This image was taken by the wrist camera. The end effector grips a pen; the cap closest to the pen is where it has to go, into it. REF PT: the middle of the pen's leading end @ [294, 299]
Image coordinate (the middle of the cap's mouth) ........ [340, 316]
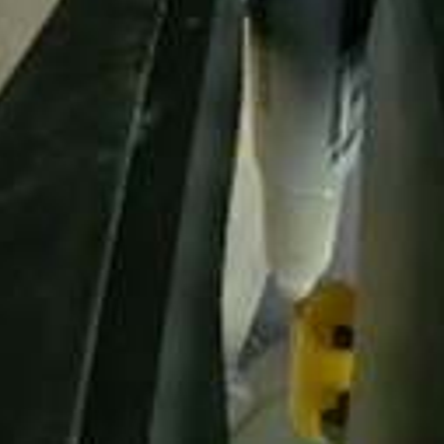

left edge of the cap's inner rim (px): [305, 312]
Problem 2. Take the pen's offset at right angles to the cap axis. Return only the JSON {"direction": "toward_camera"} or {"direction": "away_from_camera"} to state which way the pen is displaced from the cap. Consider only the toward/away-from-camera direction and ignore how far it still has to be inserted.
{"direction": "away_from_camera"}
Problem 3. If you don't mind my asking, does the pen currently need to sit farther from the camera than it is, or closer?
closer
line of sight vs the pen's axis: 25 degrees
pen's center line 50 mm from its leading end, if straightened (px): [305, 30]
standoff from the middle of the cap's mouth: 0.8 mm
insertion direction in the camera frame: [0.01, 0.45, 0.89]
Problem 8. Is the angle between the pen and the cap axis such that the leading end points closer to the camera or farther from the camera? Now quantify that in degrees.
0 degrees
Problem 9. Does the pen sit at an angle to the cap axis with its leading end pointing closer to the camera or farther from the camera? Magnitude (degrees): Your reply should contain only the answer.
0 degrees
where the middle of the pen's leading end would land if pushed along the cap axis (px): [294, 302]
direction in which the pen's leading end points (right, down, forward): [0.00, 0.46, 0.89]
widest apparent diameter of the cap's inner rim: 71 px
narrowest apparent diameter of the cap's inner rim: 65 px
